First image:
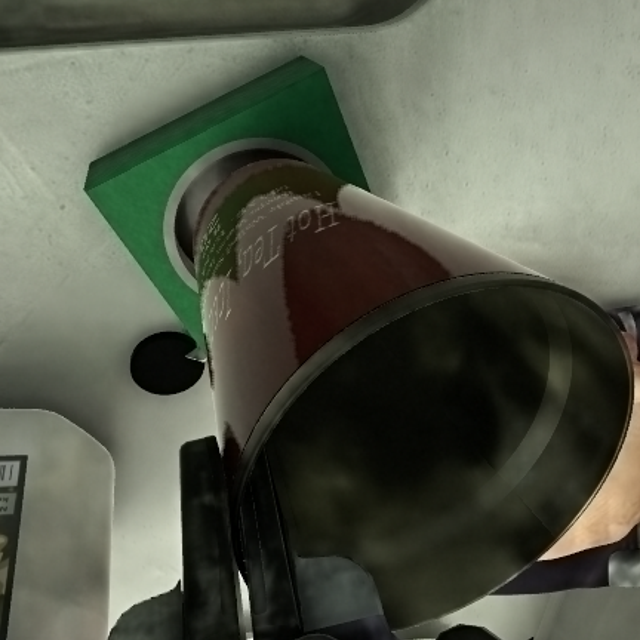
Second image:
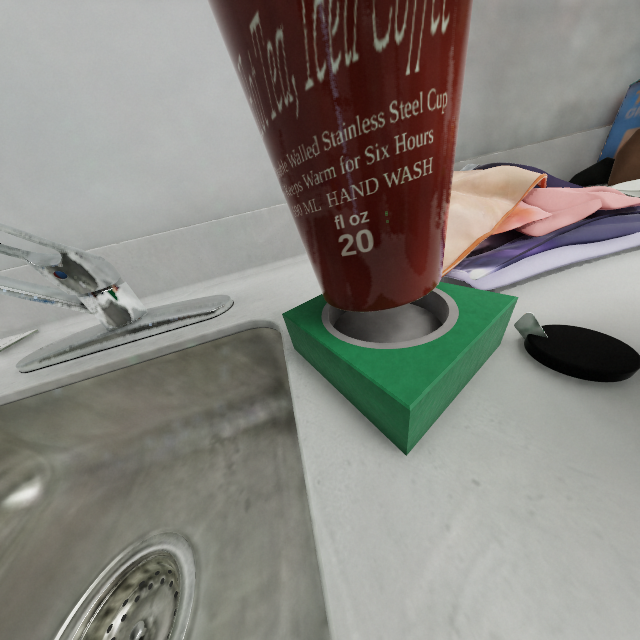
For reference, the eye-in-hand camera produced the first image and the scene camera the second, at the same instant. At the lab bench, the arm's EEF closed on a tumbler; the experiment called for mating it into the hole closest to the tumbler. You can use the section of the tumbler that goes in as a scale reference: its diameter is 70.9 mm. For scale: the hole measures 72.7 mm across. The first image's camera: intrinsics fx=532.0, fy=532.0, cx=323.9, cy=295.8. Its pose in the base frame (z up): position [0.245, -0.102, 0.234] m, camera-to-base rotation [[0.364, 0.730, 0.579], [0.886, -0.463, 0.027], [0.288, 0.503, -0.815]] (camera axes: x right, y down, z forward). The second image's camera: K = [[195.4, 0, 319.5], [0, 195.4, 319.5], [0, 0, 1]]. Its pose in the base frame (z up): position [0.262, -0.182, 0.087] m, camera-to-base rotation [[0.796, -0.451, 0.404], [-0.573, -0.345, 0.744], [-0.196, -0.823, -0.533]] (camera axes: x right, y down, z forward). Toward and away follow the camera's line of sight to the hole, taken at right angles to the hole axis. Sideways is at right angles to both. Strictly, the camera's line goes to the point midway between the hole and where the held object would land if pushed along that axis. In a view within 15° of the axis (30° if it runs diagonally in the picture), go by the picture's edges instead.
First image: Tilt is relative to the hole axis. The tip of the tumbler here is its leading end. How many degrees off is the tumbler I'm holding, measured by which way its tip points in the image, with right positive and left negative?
-4°
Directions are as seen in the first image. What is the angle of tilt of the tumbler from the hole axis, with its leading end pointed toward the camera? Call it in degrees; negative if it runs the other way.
-4
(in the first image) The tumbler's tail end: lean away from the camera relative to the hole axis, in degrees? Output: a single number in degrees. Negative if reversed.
-4
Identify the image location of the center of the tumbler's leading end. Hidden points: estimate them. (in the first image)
(275, 240)
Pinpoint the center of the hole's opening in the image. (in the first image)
(259, 230)
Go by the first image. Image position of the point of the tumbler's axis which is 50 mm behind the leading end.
(311, 289)
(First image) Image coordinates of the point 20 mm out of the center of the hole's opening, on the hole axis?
(268, 249)
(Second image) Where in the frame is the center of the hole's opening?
(382, 306)
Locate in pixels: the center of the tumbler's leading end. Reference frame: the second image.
(376, 283)
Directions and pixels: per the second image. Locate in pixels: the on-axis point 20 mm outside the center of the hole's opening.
(382, 277)
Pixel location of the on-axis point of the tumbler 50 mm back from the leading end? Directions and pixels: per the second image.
(363, 192)
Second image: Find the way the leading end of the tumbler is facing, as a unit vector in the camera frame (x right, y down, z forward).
[0.28, 0.81, 0.51]
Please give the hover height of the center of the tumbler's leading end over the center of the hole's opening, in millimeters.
15 mm
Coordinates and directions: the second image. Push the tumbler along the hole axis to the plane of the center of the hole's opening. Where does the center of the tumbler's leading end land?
(377, 303)
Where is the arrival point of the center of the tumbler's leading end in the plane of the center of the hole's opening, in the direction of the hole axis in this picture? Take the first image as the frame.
(268, 226)
